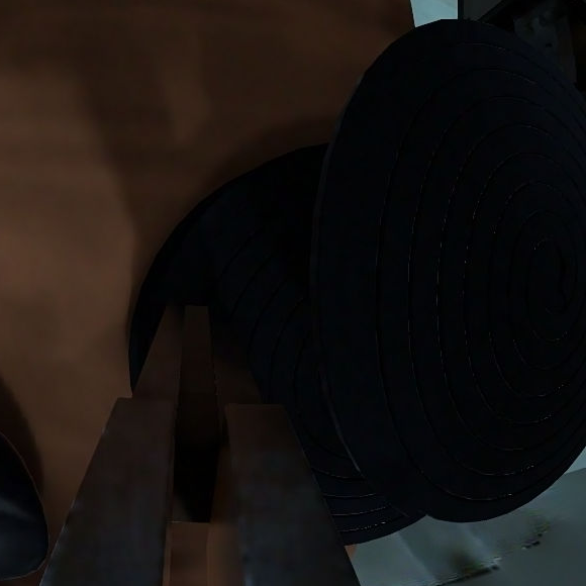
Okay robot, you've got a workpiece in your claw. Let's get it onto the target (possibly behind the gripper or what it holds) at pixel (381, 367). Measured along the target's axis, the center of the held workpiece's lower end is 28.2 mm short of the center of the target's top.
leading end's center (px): (541,277)
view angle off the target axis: 32°
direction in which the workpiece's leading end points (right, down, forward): [-0.04, -0.06, 1.00]
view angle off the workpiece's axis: 54°
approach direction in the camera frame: [-0.02, -0.03, 1.00]
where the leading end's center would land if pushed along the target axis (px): (467,276)

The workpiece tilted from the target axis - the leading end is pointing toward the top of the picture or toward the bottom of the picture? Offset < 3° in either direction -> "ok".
ok

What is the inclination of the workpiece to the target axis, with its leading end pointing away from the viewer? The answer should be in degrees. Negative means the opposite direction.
-1

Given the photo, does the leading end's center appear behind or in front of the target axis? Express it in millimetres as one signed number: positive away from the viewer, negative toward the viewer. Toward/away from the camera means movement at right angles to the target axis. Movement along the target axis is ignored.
25

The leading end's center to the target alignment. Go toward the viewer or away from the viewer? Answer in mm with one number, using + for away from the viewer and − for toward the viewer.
-25
